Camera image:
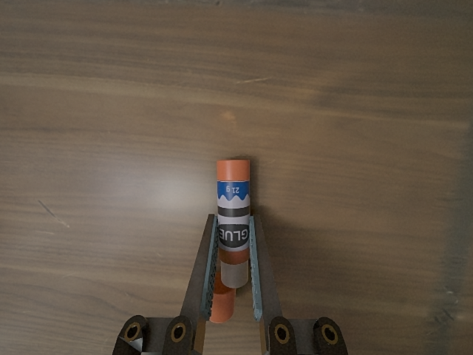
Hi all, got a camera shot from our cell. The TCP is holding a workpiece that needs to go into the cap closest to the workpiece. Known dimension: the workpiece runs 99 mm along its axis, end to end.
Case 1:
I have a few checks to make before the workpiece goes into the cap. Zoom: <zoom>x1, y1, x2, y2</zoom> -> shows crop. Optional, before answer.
<zoom>160, 160, 300, 300</zoom>
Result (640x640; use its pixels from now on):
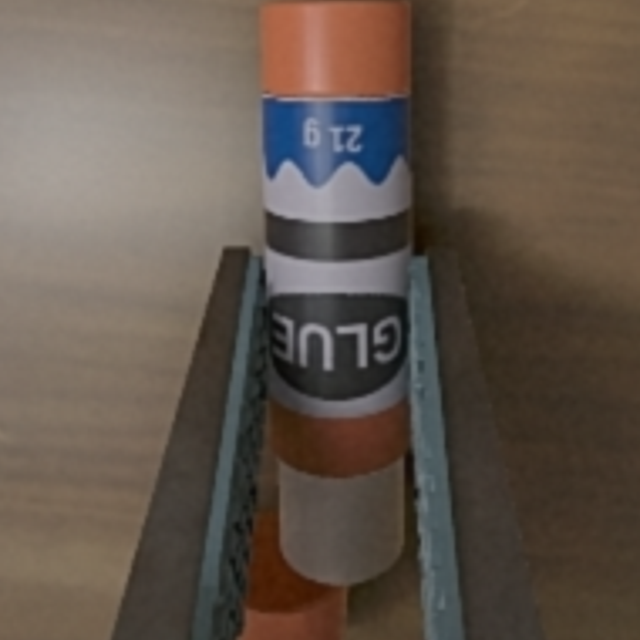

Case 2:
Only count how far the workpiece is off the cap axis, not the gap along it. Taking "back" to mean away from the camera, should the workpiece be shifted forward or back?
back

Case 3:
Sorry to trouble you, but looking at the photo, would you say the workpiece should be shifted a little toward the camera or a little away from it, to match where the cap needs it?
away

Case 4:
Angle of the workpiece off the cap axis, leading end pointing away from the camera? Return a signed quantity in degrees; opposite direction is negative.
1

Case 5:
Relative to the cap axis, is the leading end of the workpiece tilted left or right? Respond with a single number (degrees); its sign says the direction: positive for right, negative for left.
5

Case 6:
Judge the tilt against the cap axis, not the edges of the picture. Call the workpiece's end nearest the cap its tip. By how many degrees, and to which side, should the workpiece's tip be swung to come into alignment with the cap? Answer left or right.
5 degrees, left

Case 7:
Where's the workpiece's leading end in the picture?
(341, 536)

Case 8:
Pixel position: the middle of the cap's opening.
(281, 557)

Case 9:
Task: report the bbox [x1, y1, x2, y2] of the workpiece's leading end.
[280, 495, 403, 585]

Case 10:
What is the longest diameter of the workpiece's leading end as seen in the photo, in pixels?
123 px

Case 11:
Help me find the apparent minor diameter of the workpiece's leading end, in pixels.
89 px

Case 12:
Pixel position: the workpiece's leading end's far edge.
(342, 495)

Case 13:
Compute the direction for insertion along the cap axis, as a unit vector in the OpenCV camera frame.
[-0.07, 0.99, 0.07]

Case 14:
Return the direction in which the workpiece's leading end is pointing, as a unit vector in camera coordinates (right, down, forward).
[0.01, 1.00, 0.08]

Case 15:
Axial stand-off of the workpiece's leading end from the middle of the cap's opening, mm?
6 mm

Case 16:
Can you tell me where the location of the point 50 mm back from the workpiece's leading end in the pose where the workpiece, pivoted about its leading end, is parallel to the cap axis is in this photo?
(361, 274)

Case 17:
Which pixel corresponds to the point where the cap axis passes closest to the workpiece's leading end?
(283, 526)

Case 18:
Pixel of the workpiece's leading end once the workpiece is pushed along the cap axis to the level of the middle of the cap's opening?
(339, 567)
